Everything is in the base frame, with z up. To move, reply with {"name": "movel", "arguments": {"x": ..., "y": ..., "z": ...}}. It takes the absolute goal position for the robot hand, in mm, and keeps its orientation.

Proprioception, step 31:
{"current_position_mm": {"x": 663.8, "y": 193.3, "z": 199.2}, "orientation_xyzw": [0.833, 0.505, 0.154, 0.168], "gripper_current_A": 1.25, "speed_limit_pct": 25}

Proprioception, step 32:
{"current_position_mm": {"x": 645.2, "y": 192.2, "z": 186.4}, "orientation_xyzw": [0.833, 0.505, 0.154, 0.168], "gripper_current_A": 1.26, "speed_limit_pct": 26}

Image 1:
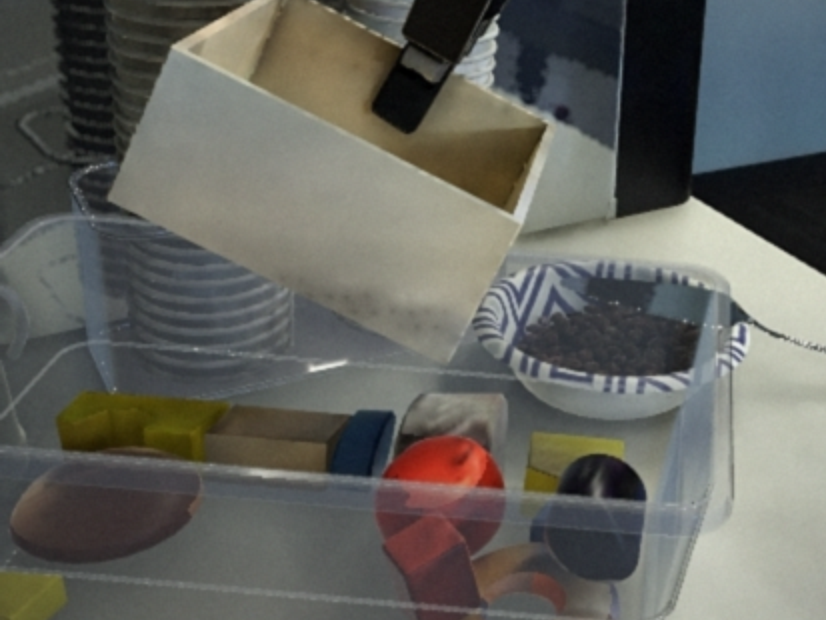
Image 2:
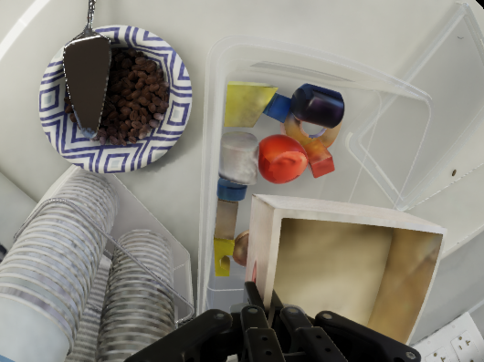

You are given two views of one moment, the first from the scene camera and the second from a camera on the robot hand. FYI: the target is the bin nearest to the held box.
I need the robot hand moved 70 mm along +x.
{"name": "movel", "arguments": {"x": 715.2, "y": 192.2, "z": 186.4}}
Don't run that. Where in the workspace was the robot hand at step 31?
{"x": 663.8, "y": 193.3, "z": 199.2}
